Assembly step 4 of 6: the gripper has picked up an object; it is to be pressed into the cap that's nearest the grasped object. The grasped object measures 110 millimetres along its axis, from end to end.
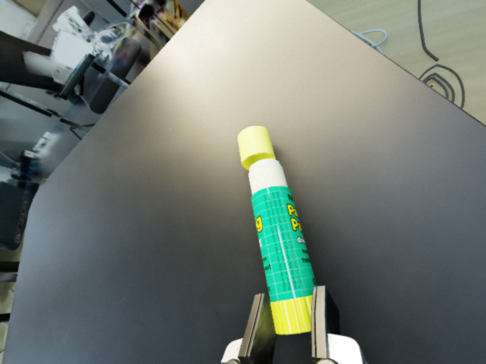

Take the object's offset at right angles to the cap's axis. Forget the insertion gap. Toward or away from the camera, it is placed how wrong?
Too much toward the camera

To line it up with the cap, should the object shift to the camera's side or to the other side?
the other side

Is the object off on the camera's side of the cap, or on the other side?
the camera's side

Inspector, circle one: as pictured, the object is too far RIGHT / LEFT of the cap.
Right
